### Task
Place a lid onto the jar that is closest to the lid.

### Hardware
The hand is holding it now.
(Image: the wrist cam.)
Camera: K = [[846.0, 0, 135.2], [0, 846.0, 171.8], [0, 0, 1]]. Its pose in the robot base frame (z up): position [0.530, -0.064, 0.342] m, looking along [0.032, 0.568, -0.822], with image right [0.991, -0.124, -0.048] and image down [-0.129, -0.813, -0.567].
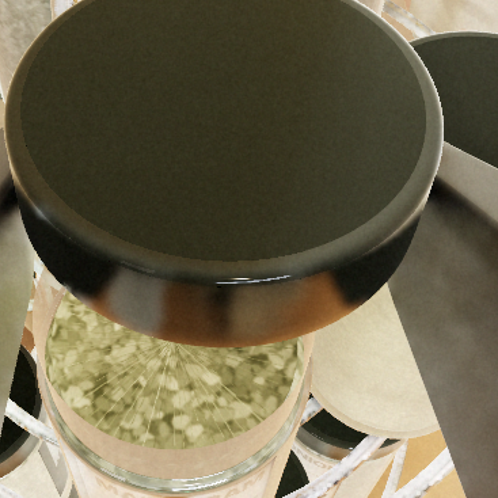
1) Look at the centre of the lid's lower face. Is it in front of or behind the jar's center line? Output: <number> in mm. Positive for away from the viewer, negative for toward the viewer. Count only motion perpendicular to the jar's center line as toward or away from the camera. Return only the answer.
+2.3
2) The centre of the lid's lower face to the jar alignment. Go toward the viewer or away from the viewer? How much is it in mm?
2.3 mm toward
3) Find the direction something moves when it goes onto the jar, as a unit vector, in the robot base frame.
[0.00, 0.00, -1.00]
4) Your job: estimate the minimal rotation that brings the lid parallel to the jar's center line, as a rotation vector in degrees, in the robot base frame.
[5, -1, 0]
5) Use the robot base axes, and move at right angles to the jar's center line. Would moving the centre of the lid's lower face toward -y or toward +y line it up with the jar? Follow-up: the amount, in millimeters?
1.4 mm -y
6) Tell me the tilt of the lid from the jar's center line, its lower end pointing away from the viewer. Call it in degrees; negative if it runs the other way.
-5
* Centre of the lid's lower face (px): (215, 171)
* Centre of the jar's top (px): (173, 338)
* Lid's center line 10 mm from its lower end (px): (219, 109)
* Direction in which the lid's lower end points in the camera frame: [0.03, 0.64, 0.77]
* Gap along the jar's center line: 41.8 mm
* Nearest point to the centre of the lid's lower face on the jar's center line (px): (169, 187)
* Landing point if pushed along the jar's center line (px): (207, 325)
